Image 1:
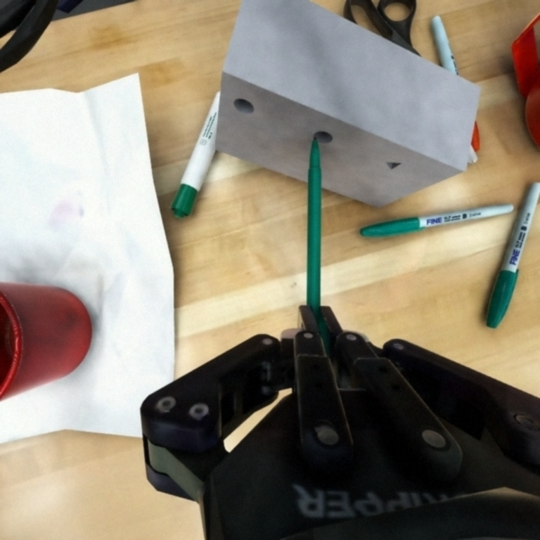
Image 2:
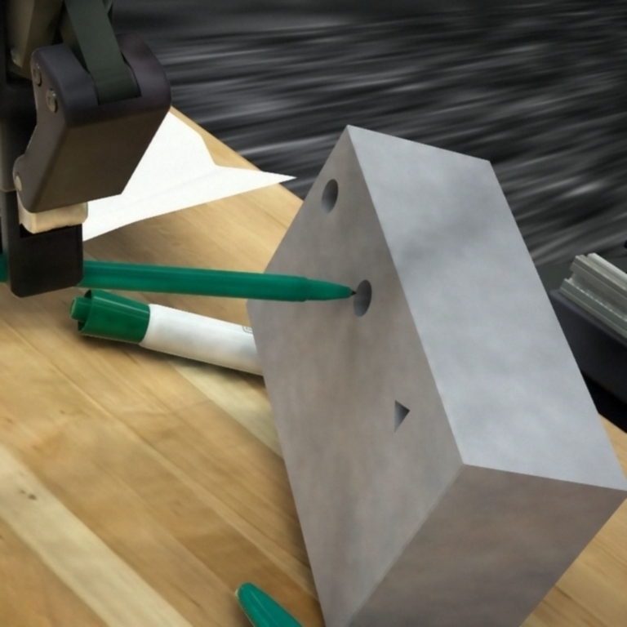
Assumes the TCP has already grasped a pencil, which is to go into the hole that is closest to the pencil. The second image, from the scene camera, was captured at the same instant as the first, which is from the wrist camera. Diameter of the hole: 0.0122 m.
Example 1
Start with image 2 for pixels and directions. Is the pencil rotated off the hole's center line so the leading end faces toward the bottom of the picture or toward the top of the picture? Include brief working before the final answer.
Leading end at [356, 293]
50 mm back along its center line: [228, 284]
If it were straight, that would be at [217, 264]
The difference has a component of 17.4 px toward the bottom of the picture
At about 3.21 px/mm, that's 17.4 / 3.21 = 5.4 mm
Its back end leans asin(5.4 / 50) = 6° that way, so its leading end points toward the top of the picture
=> Up
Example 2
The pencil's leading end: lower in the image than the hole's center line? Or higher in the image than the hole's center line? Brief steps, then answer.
Leading end at [356, 293], hole at [362, 298]
Gap along the axis ≈ 0.2 mm
Pushed straight in, it lands at [356, 293]
Its miss has a component of 4.0 px toward the top of the picture
Scale that way ≈ 3.07 px/mm
Offset = 4.0 / 3.07 = 1.3 mm
=> Higher
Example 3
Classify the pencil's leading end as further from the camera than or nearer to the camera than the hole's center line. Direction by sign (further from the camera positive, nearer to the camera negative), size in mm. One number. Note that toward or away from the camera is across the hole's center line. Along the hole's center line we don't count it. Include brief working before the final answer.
Image 2: leading end at [356, 293], hole at [362, 298]
Image 1: leading end at [315, 136], hole at [322, 137]
Let g be the gap along the axis, d the offset away from image 2's camera, and s the offset downward in image 2
s ≈ -1.3 mm
In image 2 it looks 2.3 mm out along the axis: 0.89 g + 0.46 d = 2.3
In image 1 it looks -4.9 mm across the axis (right is positive): -0.93 d + 0.37 s = -4.9
Solving: g = 0.1 mm, d = 4.8 mm
=> 4.8
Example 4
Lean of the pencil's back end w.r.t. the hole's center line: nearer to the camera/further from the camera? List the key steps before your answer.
If it were straight, the pencil would be seen about 63° from end-on
It's seen about 52° from end-on
Its back end leans 63 - 52 = 11° nearer to the camera, so its leading end points further from the camera
=> Nearer
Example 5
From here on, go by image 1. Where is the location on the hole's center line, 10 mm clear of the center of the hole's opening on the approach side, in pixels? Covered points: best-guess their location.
[319, 152]
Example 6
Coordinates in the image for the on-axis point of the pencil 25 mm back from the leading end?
[314, 175]
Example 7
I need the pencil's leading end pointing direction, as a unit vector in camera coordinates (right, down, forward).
[0.02, -1.00, 0.08]
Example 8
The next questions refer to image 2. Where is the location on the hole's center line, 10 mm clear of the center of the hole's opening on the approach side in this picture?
[335, 292]
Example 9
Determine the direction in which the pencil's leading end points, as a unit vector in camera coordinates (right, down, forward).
[0.81, 0.05, 0.59]
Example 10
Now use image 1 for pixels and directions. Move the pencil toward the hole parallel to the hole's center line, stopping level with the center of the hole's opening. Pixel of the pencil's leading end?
[315, 136]
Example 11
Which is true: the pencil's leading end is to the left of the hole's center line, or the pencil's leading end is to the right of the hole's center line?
Left
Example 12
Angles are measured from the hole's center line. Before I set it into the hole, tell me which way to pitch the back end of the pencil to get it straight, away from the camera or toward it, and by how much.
Toward the camera by 2°
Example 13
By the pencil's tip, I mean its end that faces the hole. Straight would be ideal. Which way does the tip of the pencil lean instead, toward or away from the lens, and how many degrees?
Toward the lens, 2°
